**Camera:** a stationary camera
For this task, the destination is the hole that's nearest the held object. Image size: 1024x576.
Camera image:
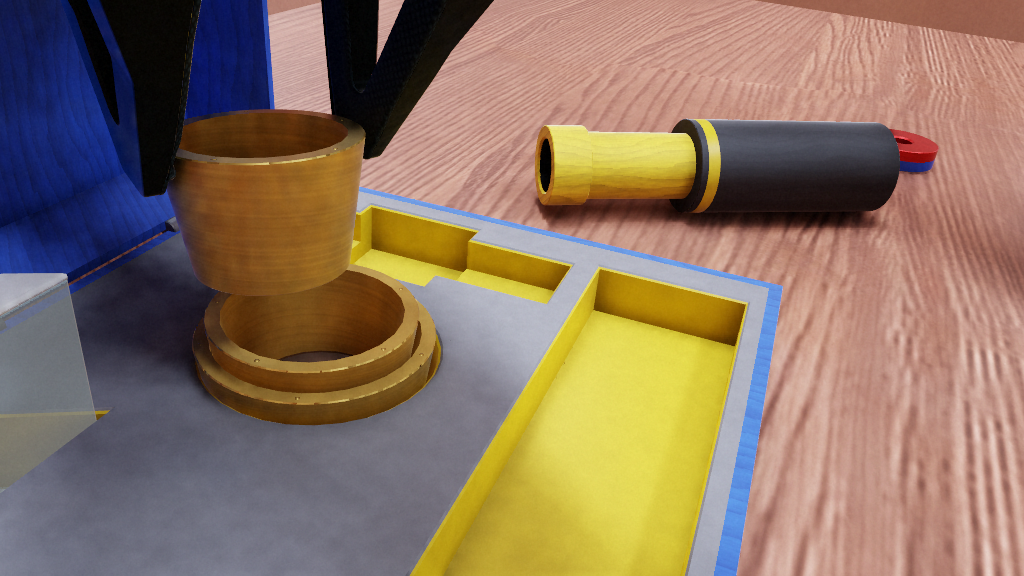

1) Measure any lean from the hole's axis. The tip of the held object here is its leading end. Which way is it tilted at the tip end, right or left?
right
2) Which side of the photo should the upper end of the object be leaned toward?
The right.
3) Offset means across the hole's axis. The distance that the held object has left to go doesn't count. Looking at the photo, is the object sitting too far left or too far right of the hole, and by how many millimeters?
Too far left, 9 mm
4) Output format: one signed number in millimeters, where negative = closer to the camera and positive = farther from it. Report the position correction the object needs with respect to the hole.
4
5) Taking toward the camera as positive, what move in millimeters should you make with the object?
-4 mm
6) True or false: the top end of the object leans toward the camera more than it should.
False
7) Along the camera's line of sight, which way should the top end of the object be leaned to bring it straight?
Toward the camera
